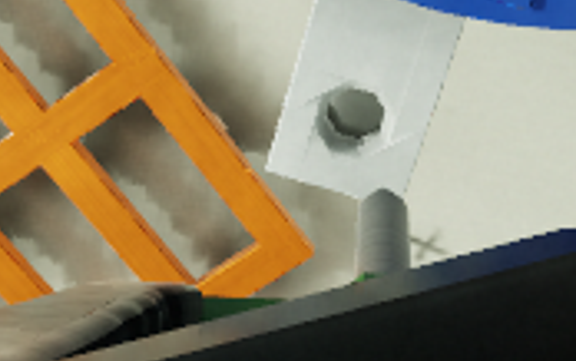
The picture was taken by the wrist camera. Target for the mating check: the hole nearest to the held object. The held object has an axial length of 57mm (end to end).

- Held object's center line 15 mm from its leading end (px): (383, 258)
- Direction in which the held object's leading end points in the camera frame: [0.00, -0.48, 0.88]
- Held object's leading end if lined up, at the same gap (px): (354, 142)
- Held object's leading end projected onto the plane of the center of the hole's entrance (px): (383, 170)
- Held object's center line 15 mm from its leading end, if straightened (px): (383, 247)

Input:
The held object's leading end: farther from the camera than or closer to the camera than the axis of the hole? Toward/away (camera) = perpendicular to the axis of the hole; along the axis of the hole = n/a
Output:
Farther

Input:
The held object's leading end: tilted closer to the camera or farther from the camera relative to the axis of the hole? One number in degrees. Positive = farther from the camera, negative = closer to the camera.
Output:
-5
